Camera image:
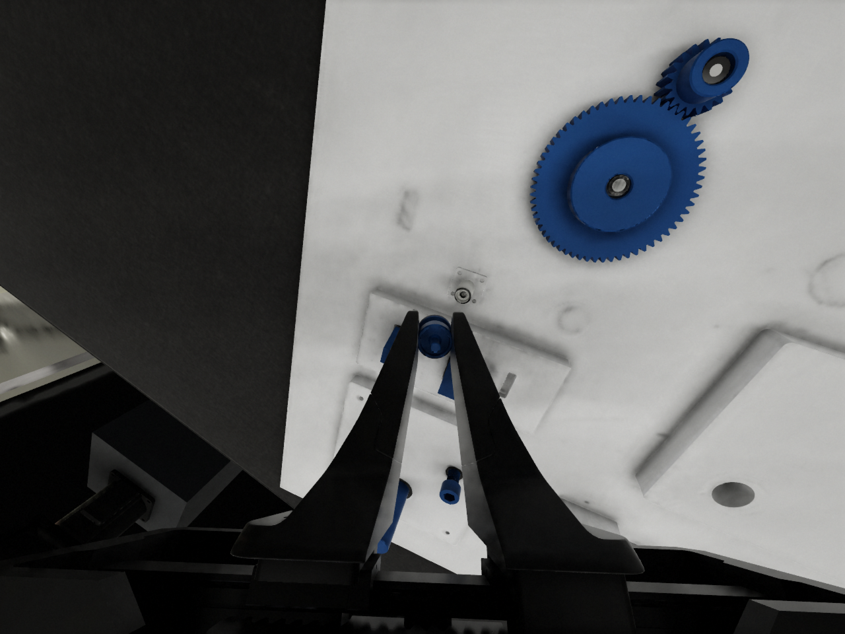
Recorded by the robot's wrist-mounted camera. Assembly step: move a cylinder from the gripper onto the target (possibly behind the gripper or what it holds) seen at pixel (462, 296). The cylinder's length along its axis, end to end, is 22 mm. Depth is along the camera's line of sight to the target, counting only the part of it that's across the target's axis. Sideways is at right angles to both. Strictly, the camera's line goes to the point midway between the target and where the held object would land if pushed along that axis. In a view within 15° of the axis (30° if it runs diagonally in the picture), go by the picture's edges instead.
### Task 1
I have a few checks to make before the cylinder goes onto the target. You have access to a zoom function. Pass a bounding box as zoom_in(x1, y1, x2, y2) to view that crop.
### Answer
zoom_in(360, 250, 490, 380)
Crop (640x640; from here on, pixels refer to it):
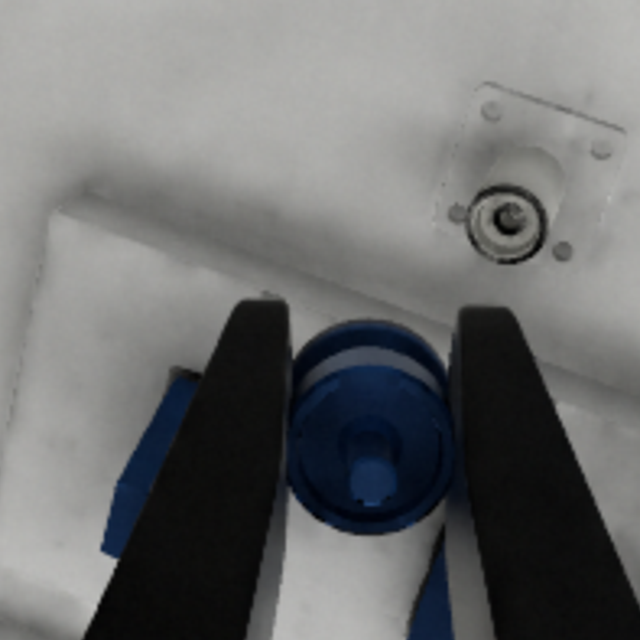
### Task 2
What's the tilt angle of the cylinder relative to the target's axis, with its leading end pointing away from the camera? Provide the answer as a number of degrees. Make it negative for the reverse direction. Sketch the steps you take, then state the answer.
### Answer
Leading end at (367, 401)
20 mm back along its center line: (370, 473)
If it were straight, that would be at (302, 515)
The difference has a component of 63.0 px towards the camera
At about 11.94 px/mm, that's 63.0 / 11.94 = 5.3 mm
Its back end leans asin(5.3 / 20) = 15° that way, so its leading end points away from the camera
Answer: 15
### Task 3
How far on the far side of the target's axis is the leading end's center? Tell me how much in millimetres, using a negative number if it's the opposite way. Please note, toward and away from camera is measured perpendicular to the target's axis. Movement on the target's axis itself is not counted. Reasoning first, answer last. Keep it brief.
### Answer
Leading end at (367, 401), target at (505, 226)
Gap along the axis ≈ 32.6 mm
Pushed straight on, it lands at (442, 271)
Its miss has a component of 69.6 px away from the camera
Scale that way ≈ 9.24 px/mm
Offset = 69.6 / 9.24 = 7.5 mm
Answer: 7.5
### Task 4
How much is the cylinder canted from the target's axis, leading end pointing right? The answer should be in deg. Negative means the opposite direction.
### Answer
-8
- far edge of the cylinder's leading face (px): (331, 476)
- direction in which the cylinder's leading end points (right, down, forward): [0.03, -0.21, 0.98]
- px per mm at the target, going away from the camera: 9.5
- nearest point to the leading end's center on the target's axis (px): (443, 350)
